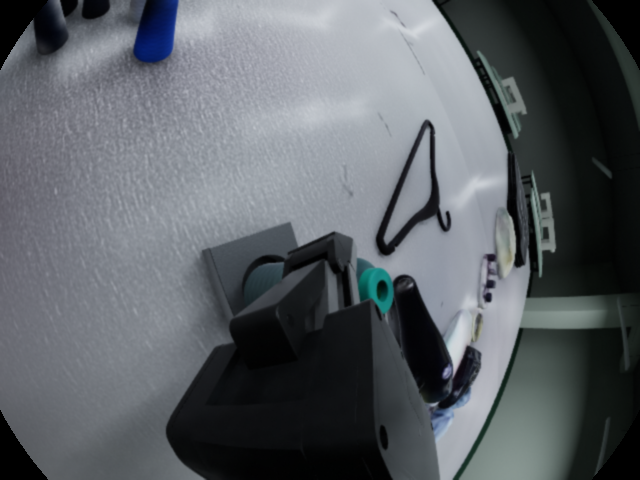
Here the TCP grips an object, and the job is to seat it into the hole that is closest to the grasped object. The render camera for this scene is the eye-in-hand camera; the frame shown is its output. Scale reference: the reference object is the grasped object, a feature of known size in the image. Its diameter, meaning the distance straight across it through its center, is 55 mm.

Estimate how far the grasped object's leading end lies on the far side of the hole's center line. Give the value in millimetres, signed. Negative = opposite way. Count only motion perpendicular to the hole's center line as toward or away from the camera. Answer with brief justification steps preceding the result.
Leading end at (270, 294), hole at (272, 286)
Gap along the axis ≈ 10.1 mm
Pushed straight in, it lands at (266, 293)
Its miss has a component of 4.5 px nearer to the camera
Scale that way ≈ 0.99 px/mm
Offset = 4.5 / 0.99 = 4.5 mm
=> -4.5
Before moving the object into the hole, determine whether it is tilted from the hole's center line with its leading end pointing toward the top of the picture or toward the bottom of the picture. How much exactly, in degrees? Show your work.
Leading end at (270, 294)
50 mm back along its center line: (308, 294)
If it were straight, that would be at (300, 301)
The difference has a component of 8.7 px toward the top of the picture
At about 1.4 px/mm, that's 8.7 / 1.4 = 6.2 mm
Its tail end leans asin(6.2 / 50) = 7° that way, so its leading end points toward the bottom of the picture
=> Down, 7°
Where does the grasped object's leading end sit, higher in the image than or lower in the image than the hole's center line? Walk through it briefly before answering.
Leading end at (270, 294), hole at (272, 286)
Gap along the axis ≈ 10.1 mm
Pushed straight in, it lands at (266, 293)
Its miss has a component of 8.6 px toward the bottom of the picture
Scale that way ≈ 1.09 px/mm
Offset = 8.6 / 1.09 = 7.9 mm
=> Lower
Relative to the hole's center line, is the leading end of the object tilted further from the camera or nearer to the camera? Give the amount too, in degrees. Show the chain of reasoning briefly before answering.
If it were straight, the object would be seen about 25° from end-on
It's seen about 33° from end-on
Its tail end leans 33 - 25 = 8° further from the camera, so its leading end points nearer to the camera
=> Nearer, 8°
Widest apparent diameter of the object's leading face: 61 px
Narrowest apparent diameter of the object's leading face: 52 px
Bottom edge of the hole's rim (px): (266, 317)
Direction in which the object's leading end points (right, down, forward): [-0.69, 0.18, 0.70]
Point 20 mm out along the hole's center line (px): (282, 287)
